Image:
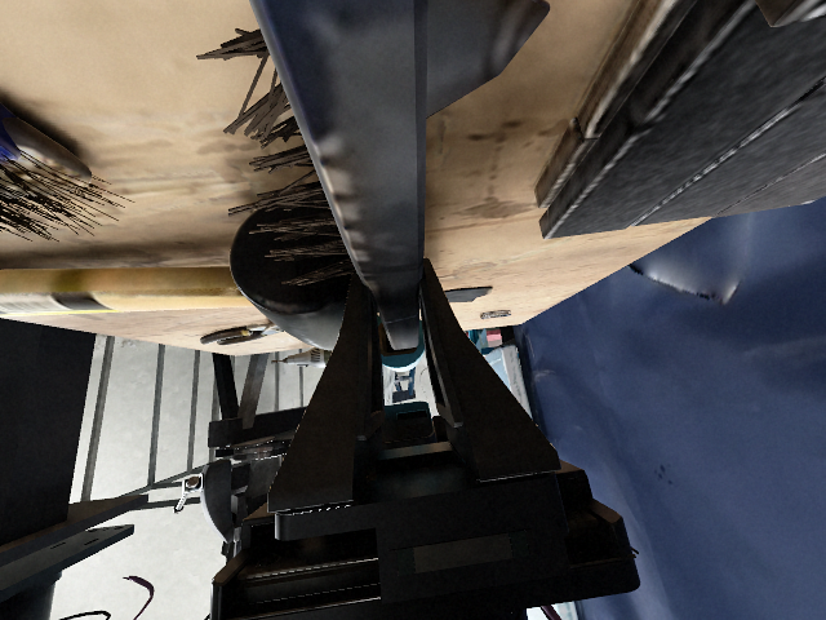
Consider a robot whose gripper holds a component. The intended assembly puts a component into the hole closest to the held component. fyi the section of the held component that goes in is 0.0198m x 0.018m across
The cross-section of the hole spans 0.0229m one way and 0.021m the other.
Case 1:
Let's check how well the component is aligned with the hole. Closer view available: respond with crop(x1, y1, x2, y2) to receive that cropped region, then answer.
crop(340, 250, 470, 380)
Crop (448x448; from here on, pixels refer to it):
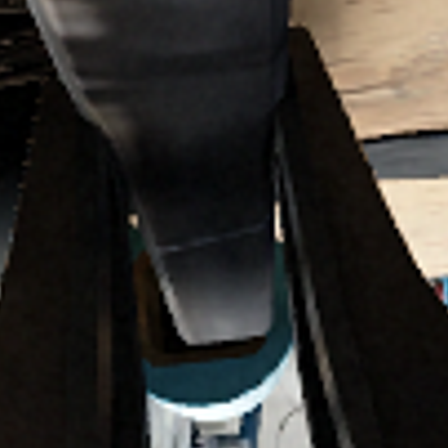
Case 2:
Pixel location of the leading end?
(222, 299)
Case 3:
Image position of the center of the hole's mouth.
(198, 301)
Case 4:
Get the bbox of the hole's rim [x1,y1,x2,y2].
[141, 248, 256, 356]
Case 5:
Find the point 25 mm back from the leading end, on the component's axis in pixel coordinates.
(216, 264)
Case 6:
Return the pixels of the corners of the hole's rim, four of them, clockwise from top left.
(141, 259), (245, 248), (256, 344), (149, 356)
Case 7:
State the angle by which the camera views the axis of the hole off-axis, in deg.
10
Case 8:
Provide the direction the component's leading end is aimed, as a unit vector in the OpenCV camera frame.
[0.02, 0.35, 0.94]
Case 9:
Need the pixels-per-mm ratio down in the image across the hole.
4.6
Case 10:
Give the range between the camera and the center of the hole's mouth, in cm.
21.8 cm
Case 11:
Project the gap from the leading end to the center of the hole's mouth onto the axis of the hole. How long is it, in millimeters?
Can't tell exactly from nearly end-on: roughly 0 to 19 mm. A look from the side would settle it.
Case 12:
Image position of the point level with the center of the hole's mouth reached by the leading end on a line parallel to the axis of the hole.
(223, 304)
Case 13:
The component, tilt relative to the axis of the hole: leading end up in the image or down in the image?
down
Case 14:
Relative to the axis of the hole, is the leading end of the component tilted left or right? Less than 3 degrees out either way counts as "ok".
ok
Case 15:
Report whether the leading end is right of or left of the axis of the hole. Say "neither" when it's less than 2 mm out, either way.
right
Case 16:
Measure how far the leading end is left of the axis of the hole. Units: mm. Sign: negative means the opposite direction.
-5.5
